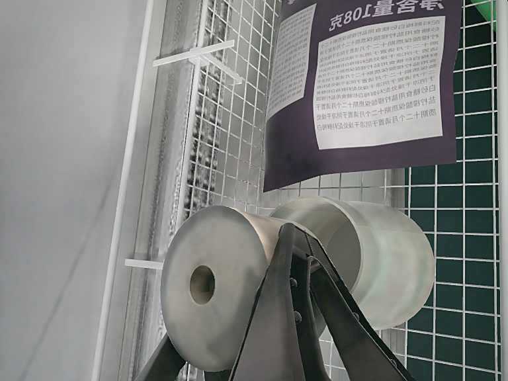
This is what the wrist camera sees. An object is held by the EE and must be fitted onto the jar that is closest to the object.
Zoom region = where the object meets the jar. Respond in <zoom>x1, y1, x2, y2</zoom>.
<zoom>160, 101, 440, 381</zoom>
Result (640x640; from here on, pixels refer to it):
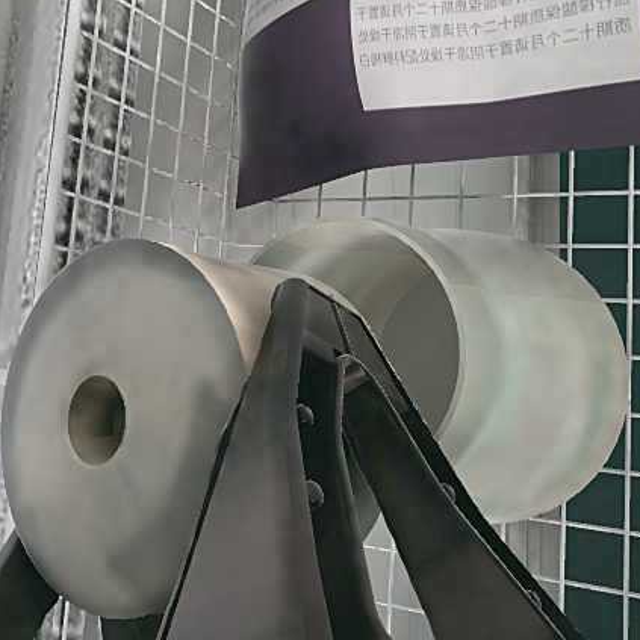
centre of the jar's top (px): (329, 351)
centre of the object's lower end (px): (266, 423)
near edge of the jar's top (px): (466, 359)
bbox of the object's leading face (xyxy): [158, 271, 397, 587]
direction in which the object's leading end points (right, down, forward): [0.68, 0.18, 0.72]
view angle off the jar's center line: 26.8 degrees
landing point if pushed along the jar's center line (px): (285, 423)

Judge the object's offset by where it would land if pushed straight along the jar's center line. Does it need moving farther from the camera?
No.

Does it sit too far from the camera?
Yes.

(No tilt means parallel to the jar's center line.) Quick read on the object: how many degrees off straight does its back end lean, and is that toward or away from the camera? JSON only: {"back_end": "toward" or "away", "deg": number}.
{"back_end": "away", "deg": 9.2}

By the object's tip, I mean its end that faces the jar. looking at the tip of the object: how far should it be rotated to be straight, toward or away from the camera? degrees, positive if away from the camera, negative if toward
+9.2°

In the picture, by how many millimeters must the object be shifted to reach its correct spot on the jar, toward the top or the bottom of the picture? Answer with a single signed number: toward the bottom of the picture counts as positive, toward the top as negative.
-12.5 mm

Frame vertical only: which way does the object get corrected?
Toward the top
